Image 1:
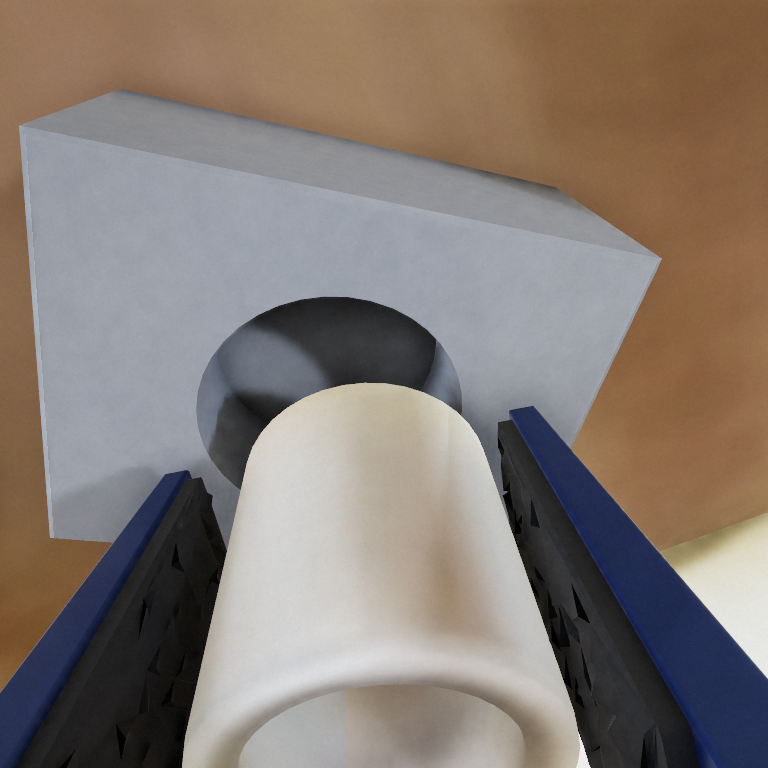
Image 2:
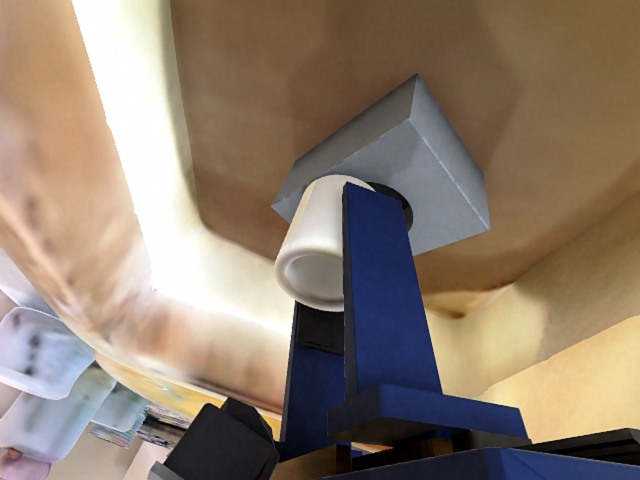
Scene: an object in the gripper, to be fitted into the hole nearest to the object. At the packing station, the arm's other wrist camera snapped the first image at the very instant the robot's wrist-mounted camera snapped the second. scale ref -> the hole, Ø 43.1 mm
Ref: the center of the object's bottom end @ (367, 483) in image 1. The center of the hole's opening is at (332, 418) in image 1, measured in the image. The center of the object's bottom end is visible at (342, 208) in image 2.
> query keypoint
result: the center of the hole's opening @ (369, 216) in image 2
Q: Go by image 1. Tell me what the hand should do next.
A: Swing the object's rear end 3° to the right, pivoting on its leading end. Shift the object 4.8 mm to the left and 13.8 mm nearer to the camera. Then guide it straight in.
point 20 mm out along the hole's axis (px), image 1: (337, 503)
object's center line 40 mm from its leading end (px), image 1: (380, 706)
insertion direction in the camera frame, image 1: [-0.11, -0.52, 0.85]
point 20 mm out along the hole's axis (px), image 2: (363, 244)
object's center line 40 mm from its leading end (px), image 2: (326, 267)
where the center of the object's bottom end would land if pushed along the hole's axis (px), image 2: (342, 207)
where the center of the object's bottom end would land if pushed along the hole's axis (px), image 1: (366, 479)
